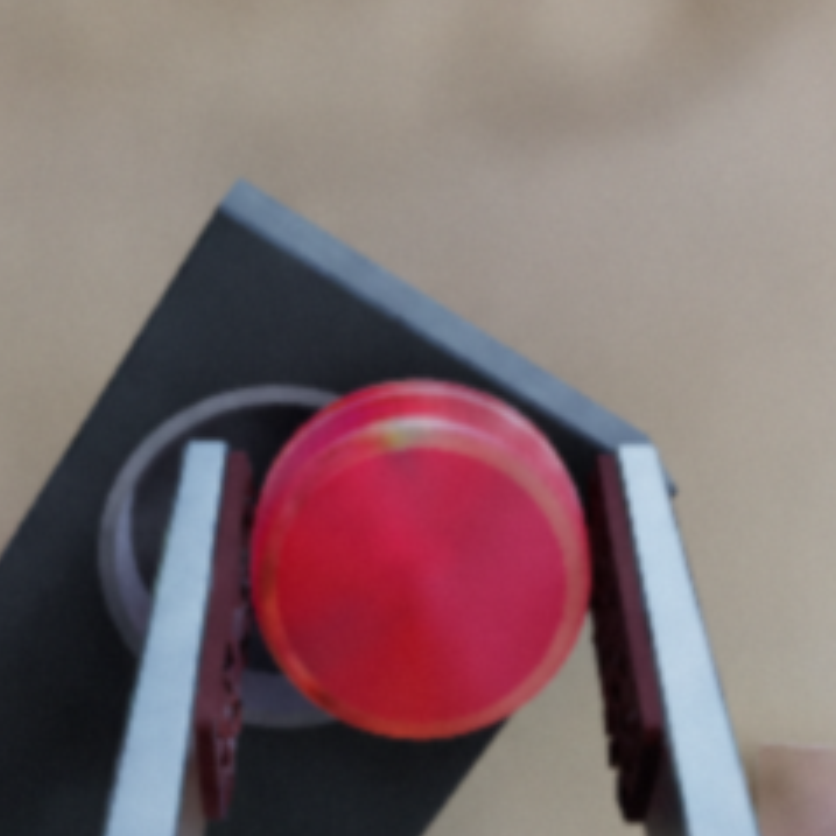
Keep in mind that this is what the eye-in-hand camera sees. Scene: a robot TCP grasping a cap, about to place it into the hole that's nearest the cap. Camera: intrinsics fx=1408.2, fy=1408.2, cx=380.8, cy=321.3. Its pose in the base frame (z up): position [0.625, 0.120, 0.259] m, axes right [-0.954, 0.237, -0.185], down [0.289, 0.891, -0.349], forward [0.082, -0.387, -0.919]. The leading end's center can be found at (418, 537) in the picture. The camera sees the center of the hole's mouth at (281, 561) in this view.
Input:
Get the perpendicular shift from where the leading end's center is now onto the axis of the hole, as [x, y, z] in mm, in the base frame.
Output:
[17.8, -1.2, 0.9]
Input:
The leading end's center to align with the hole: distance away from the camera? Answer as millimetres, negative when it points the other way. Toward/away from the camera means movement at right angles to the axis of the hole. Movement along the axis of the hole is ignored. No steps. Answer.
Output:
5
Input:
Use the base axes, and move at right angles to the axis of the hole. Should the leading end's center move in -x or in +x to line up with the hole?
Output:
+x
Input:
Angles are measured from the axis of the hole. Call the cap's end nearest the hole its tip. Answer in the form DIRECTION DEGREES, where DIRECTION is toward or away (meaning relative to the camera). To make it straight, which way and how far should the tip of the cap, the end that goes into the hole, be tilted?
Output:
toward 3
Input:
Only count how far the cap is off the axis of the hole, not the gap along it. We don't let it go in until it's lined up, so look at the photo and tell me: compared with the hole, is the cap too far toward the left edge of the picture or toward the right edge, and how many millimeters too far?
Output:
Toward the right edge, 17 mm
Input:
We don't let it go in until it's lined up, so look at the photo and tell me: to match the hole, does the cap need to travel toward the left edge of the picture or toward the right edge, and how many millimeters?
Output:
Toward the left edge, 17 mm
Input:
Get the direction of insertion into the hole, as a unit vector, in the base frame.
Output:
[0.00, -0.59, -0.81]
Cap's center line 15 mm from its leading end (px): (420, 581)
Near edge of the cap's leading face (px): (432, 379)
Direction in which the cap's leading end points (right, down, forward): [0.01, -0.19, 0.98]
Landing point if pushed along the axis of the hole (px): (417, 533)
